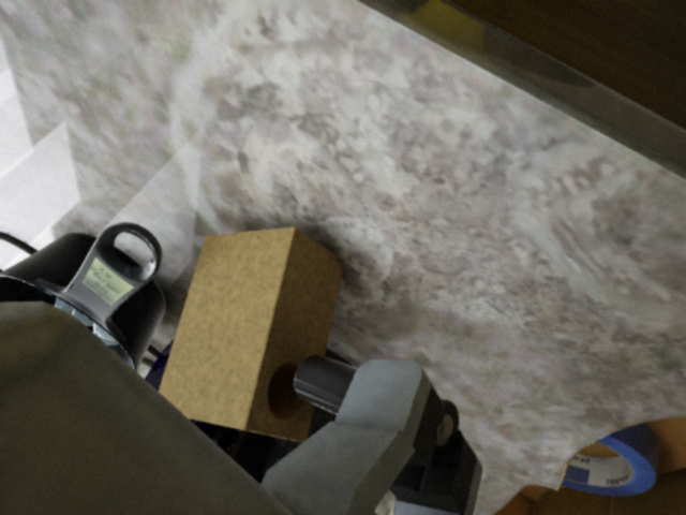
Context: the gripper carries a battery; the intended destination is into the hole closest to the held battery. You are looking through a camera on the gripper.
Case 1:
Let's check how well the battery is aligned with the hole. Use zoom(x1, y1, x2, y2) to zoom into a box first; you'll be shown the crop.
zoom(250, 290, 400, 440)
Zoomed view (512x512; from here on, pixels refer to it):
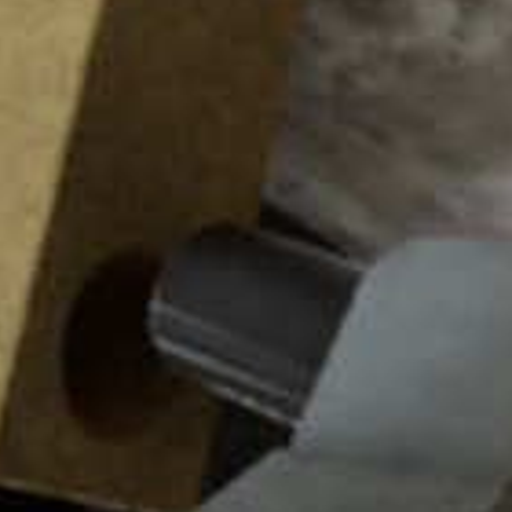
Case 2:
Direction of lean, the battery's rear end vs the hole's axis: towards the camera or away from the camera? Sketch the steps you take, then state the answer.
If it were straight, the battery would be seen about 50° from end-on
It's seen about 44° from end-on
Its rear end leans 50 - 44 = 6° towards the camera, so its leading end points away from the camera
Final answer: Towards
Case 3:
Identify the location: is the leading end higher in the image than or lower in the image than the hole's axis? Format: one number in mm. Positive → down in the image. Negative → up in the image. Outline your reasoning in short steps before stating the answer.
Leading end at (207, 296), hole at (129, 346)
Gap along the axis ≈ 8.1 mm
Pushed straight in, it lands at (140, 288)
Its miss has a component of 58.6 px up in the image
Scale that way ≈ 11.21 px/mm
Offset = 58.6 / 11.21 = 5.2 mm
Final answer: -5.2
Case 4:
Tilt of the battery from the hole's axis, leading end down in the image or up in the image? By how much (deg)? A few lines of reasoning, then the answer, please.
Leading end at (207, 296)
10 mm back along its center line: (283, 326)
If it were straight, that would be at (296, 306)
The difference has a component of 21.6 px down in the image
At about 11.92 px/mm, that's 21.6 / 11.92 = 1.8 mm
Its rear end leans asin(1.8 / 10) = 10° that way, so its leading end points up in the image
Final answer: Up, 10 deg
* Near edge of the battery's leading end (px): (149, 286)
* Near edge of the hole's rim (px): (62, 338)
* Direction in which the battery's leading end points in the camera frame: [-0.69, -0.10, 0.72]
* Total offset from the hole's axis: 5.2 mm
